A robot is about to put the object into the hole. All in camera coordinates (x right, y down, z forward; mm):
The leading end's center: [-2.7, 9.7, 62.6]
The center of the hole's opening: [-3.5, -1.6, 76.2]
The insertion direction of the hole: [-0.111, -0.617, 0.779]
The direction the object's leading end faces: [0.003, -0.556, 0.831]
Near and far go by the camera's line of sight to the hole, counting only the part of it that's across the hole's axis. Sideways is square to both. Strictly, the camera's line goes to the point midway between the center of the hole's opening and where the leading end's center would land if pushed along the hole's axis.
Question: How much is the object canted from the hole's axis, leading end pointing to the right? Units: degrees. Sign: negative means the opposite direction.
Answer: 6
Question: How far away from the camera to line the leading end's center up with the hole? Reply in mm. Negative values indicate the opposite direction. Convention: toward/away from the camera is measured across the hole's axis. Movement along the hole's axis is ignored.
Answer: -0.3
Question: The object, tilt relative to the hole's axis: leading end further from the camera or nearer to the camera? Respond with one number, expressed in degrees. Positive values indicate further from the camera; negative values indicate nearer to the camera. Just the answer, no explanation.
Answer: 5
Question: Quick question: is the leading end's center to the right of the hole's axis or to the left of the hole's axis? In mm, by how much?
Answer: Left, 1.2 mm
